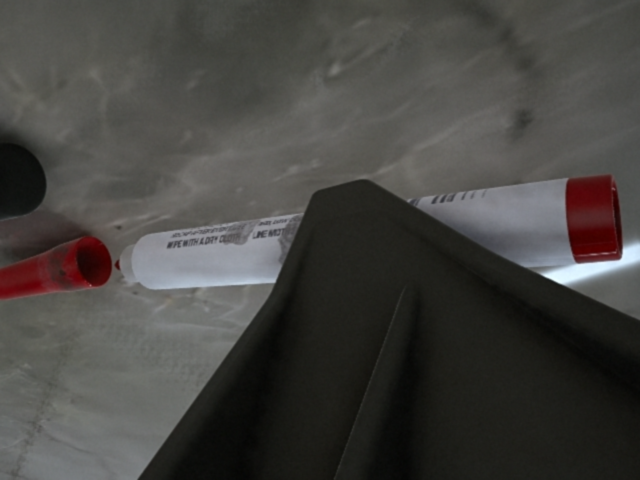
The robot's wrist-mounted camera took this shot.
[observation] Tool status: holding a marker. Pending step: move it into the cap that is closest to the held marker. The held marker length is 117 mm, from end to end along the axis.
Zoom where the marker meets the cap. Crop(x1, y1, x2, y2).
crop(30, 190, 230, 390)
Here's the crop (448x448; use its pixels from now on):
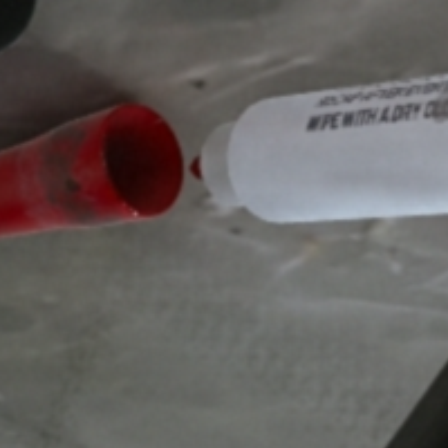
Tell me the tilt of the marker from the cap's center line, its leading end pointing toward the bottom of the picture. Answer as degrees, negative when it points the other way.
-5
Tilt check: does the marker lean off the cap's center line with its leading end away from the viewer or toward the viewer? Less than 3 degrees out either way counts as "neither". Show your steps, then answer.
If it were straight, the marker would be seen about 50° from end-on
It's seen about 37° from end-on
Its back end leans 50 - 37 = 13° toward the viewer, so its leading end points away from the viewer
So: Away
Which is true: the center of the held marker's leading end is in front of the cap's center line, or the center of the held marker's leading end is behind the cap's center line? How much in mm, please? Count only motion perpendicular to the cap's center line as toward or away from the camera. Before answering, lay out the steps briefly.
Leading end at [191, 168], cap at [144, 159]
Gap along the axis ≈ 6.9 mm
Pushed straight in, it lands at [145, 180]
Its miss has a component of 4.7 px toward the viewer
Scale that way ≈ 5.98 px/mm
Offset = 4.7 / 5.98 = 0.8 mm
So: 0.8 mm in front
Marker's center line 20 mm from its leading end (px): [309, 157]
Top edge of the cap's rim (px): [130, 107]
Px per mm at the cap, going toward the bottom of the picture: 8.4
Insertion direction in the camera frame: [-0.92, 0.21, 0.33]
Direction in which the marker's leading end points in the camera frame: [-0.84, 0.09, 0.54]
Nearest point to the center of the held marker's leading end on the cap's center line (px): [190, 147]
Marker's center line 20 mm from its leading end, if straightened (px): [333, 133]
